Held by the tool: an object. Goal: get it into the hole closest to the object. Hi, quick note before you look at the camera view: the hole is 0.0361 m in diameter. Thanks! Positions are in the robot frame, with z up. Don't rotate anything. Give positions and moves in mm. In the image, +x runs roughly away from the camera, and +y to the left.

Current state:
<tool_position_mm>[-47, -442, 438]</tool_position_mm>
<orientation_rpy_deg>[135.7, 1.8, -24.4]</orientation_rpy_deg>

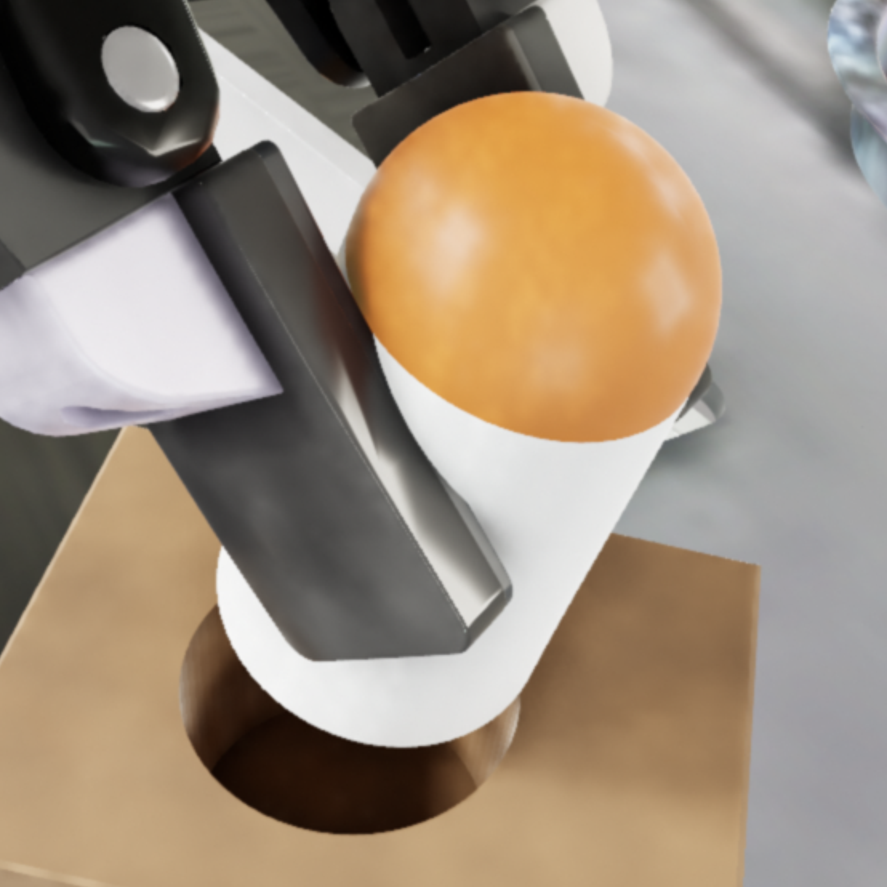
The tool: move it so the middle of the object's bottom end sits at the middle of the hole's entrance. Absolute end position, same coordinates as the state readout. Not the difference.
[-53, -441, 430]
